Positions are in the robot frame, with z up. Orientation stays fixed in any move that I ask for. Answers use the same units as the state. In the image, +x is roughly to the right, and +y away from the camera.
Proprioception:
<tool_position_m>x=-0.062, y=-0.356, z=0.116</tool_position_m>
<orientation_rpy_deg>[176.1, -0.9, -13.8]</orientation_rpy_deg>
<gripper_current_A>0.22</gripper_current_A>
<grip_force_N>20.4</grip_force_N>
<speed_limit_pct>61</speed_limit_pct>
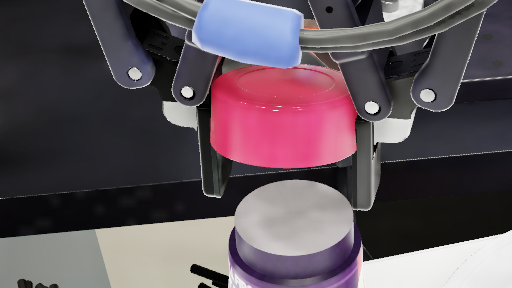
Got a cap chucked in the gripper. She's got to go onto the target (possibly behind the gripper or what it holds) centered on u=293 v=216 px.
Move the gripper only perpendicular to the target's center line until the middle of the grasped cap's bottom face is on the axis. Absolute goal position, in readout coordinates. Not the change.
x=-0.060, y=-0.355, z=0.116
